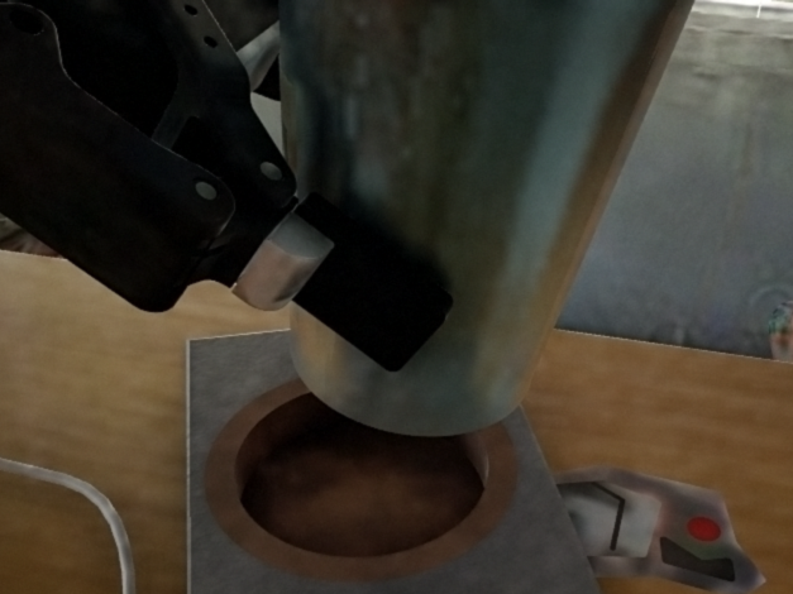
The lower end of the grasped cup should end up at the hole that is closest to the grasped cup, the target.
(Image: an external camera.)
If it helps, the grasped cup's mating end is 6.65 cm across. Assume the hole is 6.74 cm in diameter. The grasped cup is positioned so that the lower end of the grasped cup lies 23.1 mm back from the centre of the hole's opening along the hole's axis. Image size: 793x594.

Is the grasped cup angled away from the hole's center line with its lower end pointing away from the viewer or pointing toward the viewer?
away
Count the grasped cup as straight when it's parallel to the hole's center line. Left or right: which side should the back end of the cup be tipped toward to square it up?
Left
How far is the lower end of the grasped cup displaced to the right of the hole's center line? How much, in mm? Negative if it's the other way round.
13.8
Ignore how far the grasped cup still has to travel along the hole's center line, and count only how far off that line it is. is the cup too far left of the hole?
no
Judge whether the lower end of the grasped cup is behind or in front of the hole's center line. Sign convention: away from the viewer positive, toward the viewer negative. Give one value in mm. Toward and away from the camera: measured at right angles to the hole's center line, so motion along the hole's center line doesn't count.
16.1
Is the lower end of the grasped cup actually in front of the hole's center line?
no
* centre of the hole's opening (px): [362, 461]
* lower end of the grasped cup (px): [412, 353]
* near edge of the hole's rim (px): [361, 557]
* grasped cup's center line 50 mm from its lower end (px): [442, 186]
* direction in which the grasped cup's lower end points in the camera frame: [-0.14, 0.77, 0.62]
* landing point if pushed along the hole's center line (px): [412, 420]
